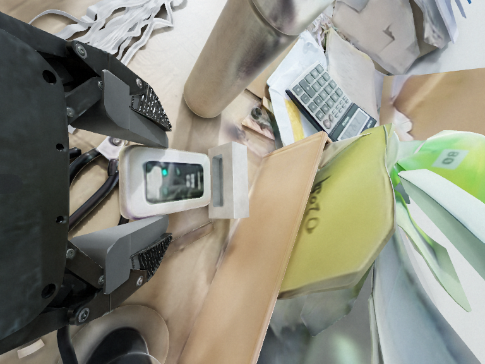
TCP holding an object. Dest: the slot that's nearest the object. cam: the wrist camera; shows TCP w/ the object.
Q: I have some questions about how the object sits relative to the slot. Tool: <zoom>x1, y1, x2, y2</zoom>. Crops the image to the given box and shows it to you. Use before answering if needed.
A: <zoom>120, 100, 280, 260</zoom>
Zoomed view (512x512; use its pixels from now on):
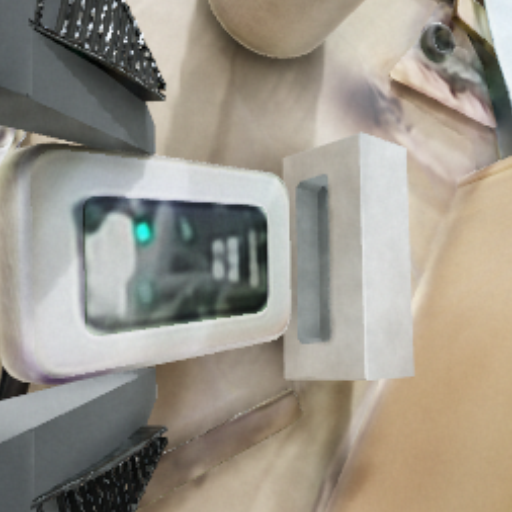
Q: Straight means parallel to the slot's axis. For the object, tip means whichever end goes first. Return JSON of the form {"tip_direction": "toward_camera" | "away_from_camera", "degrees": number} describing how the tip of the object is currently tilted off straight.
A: {"tip_direction": "away_from_camera", "degrees": 8.9}
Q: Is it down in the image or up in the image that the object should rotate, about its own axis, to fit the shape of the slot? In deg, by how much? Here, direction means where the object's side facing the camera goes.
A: 6.0° up
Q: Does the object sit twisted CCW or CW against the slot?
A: It sits twisted 6.0° CW.
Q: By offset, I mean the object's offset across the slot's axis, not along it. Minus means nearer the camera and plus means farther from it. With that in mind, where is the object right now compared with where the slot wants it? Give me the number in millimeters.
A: +8 mm
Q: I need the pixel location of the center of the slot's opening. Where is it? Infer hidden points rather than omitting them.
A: [312, 259]
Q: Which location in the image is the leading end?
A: [278, 256]
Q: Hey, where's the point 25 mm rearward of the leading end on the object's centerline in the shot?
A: [228, 257]
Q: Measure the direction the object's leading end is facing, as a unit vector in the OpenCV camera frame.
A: [0.53, -0.03, 0.85]
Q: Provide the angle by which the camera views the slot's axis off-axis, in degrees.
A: 47.9
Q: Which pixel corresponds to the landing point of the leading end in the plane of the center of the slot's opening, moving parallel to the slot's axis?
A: [299, 258]
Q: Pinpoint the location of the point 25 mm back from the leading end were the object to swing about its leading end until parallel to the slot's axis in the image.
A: [221, 249]
